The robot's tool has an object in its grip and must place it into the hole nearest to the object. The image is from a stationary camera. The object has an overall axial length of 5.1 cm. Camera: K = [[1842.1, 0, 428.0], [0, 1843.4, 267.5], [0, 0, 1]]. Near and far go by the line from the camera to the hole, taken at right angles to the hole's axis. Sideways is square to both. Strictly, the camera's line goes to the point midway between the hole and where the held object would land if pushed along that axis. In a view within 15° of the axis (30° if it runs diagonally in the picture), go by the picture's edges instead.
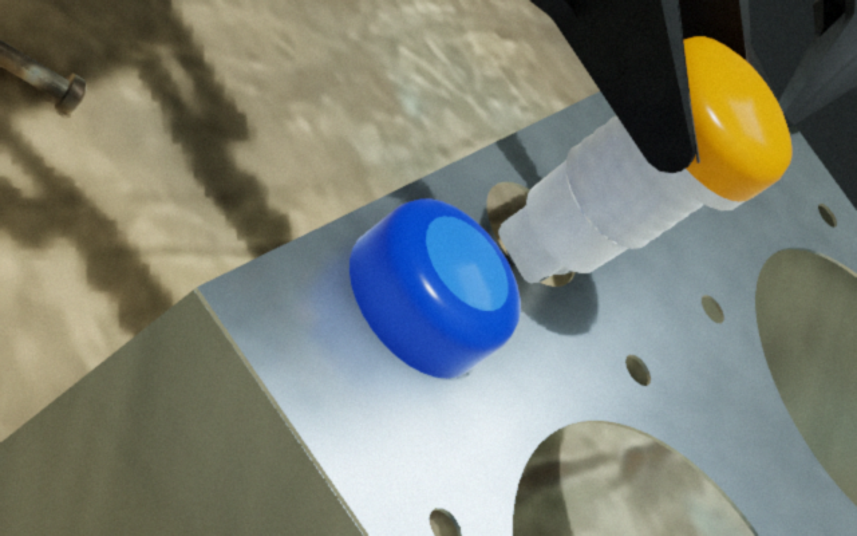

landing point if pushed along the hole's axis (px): [526, 254]
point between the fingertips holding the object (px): [716, 140]
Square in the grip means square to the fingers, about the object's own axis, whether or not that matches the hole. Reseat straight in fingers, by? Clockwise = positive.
-12°
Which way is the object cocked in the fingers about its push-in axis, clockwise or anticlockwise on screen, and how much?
clockwise, 12°
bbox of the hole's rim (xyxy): [486, 181, 576, 286]
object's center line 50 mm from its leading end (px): [746, 97]
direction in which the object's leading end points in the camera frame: [-0.66, 0.49, 0.57]
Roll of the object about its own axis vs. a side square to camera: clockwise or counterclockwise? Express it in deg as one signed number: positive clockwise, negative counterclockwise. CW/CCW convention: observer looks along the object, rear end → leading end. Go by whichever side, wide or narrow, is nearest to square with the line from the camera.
11
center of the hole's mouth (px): [532, 233]
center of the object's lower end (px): [528, 253]
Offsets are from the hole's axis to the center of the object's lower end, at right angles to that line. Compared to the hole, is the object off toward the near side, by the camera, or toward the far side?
Toward the near side, 5.6 mm.
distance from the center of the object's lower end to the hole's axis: 6.1 mm
